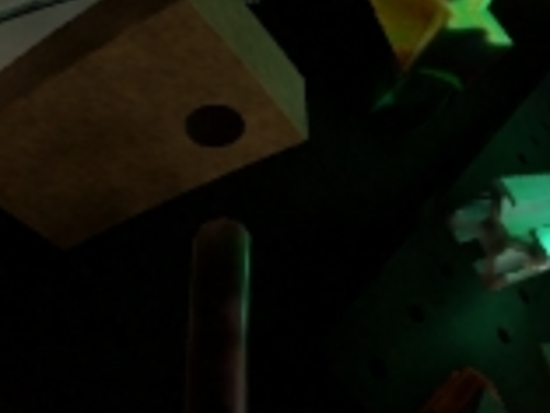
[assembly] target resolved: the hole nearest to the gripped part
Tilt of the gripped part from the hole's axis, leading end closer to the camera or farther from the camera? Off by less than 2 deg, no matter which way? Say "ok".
Closer
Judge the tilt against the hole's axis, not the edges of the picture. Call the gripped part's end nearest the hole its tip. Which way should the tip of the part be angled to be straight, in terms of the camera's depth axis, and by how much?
Away from the camera, 6°
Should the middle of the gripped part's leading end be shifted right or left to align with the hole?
Left
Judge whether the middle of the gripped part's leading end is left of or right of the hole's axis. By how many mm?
Right, 2.3 mm
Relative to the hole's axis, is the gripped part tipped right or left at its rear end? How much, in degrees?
Right, 1 deg
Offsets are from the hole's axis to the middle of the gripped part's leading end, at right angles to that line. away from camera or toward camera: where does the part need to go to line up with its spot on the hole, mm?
toward camera, 3.1 mm
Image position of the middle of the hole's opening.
[214, 126]
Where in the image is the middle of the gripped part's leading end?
[222, 230]
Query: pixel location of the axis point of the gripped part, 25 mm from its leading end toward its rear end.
[217, 372]
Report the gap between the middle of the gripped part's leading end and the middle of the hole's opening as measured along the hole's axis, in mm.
22.0 mm
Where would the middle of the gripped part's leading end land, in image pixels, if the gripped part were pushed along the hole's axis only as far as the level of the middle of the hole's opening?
[227, 140]
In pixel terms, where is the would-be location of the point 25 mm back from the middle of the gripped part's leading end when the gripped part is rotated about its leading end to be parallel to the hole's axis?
[216, 364]
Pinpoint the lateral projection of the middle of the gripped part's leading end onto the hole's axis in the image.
[208, 216]
